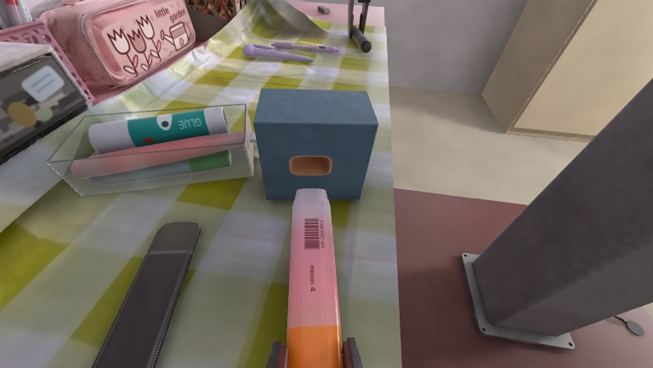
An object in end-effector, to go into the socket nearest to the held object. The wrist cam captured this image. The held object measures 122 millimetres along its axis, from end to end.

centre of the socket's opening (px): [310, 166]
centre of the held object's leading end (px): [311, 193]
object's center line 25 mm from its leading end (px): [311, 223]
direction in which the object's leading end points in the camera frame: [-0.06, -0.76, 0.65]
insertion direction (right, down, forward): [-0.06, -0.73, 0.68]
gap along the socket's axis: 29 mm
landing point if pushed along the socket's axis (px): [310, 165]
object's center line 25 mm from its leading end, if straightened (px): [312, 222]

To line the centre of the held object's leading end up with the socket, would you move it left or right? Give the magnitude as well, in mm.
0 mm

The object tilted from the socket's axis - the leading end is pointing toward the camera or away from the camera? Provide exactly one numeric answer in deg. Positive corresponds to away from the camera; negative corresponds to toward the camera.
-3

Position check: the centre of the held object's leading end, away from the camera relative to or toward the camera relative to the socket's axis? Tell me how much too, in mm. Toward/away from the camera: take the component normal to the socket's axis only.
0 mm
